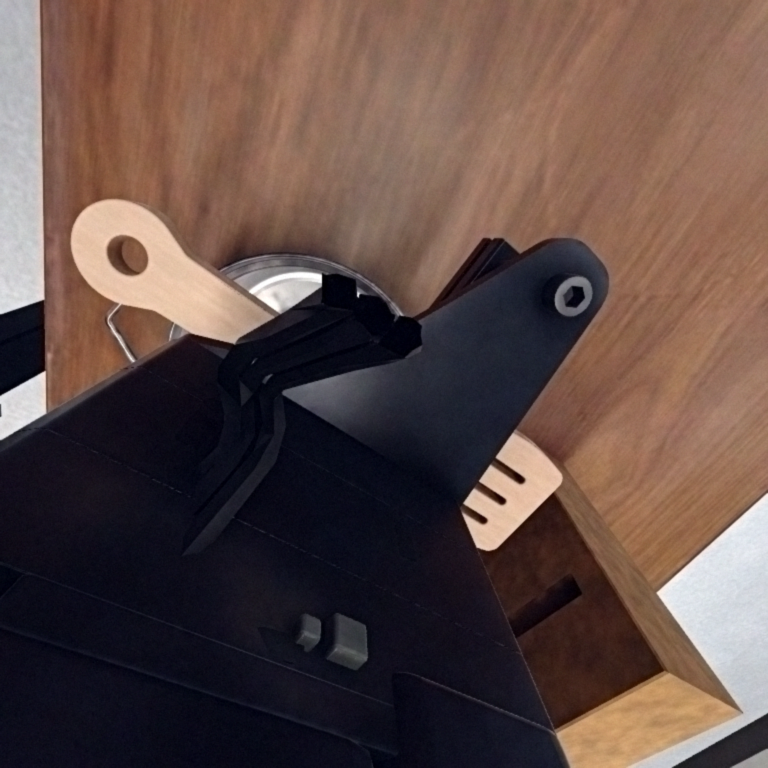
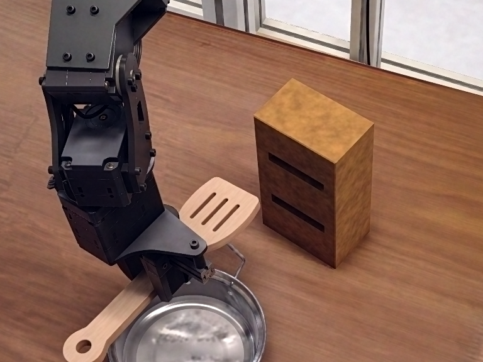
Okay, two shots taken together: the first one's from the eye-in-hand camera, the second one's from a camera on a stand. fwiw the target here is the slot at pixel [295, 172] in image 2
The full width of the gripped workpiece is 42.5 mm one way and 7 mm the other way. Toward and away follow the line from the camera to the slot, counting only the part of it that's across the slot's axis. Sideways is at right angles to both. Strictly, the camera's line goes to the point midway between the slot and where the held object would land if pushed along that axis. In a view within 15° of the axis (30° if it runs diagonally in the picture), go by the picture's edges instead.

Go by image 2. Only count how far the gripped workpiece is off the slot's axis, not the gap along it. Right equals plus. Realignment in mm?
17.2 mm

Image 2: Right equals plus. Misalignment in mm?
-17.2 mm

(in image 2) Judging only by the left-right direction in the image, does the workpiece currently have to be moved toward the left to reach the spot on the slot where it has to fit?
No

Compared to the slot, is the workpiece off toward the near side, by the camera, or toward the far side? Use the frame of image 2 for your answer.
Toward the far side, 25.1 mm.

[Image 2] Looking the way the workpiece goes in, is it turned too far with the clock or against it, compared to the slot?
Against it
